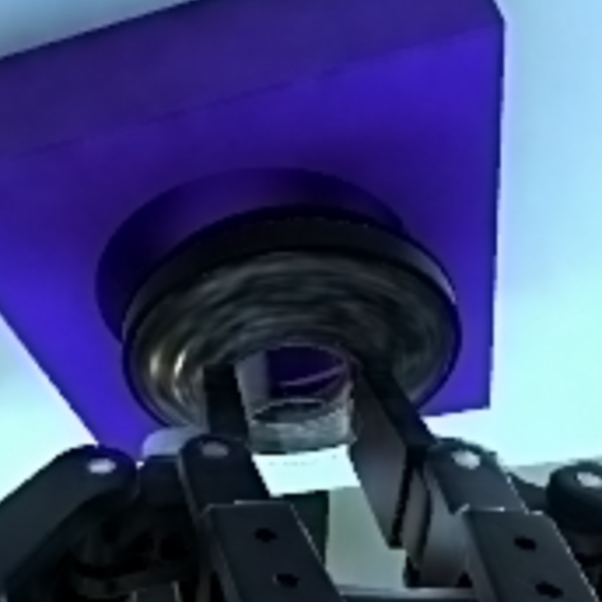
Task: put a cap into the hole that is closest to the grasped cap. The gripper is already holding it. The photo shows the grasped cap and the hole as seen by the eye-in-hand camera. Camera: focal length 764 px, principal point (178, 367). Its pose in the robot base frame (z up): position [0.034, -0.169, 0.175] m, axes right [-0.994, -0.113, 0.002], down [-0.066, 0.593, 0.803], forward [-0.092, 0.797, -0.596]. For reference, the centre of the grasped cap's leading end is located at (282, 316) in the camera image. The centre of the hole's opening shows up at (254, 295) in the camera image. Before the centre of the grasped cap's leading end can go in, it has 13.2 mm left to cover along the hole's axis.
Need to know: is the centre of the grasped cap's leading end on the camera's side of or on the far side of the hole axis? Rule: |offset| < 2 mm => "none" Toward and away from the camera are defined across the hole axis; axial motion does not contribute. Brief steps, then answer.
Leading end at (282, 316), hole at (254, 295)
Gap along the axis ≈ 13.2 mm
Pushed straight in, it lands at (278, 276)
Its miss has a component of 15.4 px towards the camera
Scale that way ≈ 2.65 px/mm
Offset = 15.4 / 2.65 = 5.8 mm
Final answer: camera's side

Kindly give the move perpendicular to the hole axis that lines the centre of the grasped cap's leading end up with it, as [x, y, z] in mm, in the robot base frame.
[4.8, 7.3, 0.0]

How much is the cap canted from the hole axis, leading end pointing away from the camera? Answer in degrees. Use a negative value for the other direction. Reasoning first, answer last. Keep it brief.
If it were straight, the cap would be seen about 50° from end-on
It's seen about 49° from end-on
Its rear end leans 50 - 49 = 1° towards the camera, so its leading end points away from the camera
Final answer: +1

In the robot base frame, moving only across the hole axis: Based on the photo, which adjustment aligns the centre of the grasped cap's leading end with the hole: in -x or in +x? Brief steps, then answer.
Move right ≈ -6.6 mm, along [-0.96, -0.27, 0.00]
Move away from the camera ≈ 5.8 mm, along [-0.27, 0.96, 0.00]
x: -6.6 × -0.96 + 5.8 × -0.27 = 4.8 mm
Final answer: +x

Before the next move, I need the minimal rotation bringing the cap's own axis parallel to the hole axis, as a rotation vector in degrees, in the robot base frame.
[-1, 0, 0]

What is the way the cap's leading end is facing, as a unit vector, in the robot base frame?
[0.00, 0.02, -1.00]
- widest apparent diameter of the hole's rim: 323 px
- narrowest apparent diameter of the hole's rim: 217 px
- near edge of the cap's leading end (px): (274, 205)
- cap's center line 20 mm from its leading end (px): (290, 383)
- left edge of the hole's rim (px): (99, 311)
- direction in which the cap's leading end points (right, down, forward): [0.00, -0.79, 0.62]
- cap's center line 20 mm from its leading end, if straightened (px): (290, 384)
